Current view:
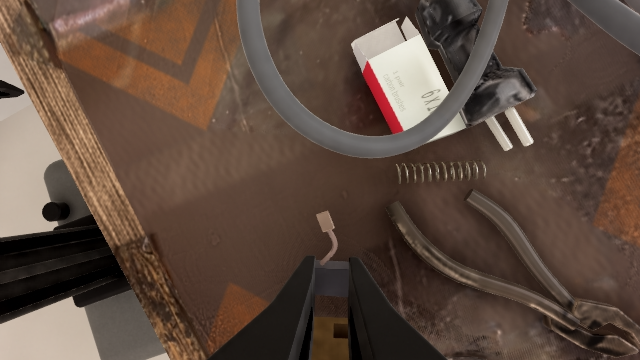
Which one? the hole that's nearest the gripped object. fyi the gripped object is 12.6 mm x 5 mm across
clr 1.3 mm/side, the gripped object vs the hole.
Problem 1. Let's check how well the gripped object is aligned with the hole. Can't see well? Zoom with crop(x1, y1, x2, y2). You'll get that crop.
crop(220, 130, 450, 360)
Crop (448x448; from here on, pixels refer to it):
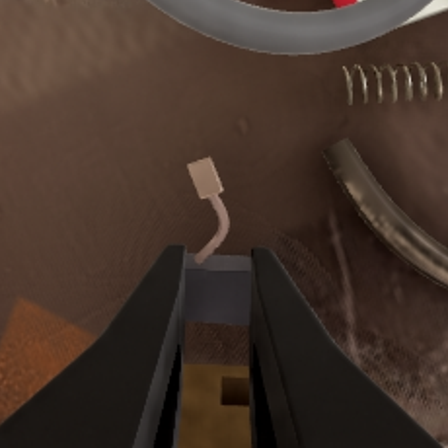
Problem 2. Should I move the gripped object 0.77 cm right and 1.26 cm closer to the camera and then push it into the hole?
Not yet. That move goes the wrong way. Swing the gripped object's tail end 3.9° closer to the camera, pivoting on its leading end. Turn it 4.7° counterclockwise, as seen from its tail end. Move the gripped object 0.77 cm right and 1.26 cm farther from the camera. Then push it straight in.
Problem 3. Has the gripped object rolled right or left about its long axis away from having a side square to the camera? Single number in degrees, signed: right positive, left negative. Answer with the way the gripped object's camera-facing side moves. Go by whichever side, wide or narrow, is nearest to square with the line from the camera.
-6.4
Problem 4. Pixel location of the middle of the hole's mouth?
x=258, y=391
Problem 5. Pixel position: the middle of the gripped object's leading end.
x=217, y=315
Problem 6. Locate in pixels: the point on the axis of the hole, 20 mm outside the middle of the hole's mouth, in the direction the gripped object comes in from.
x=261, y=308
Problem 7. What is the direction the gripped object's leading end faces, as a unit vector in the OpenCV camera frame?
[0.02, 0.96, 0.29]
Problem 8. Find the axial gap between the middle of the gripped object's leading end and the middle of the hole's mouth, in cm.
2.77 cm
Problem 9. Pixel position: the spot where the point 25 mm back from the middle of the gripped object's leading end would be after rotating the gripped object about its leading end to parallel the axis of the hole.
x=218, y=182
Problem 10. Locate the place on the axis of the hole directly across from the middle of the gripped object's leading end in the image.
x=262, y=273
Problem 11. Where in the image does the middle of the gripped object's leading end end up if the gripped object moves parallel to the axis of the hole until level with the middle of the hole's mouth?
x=216, y=441
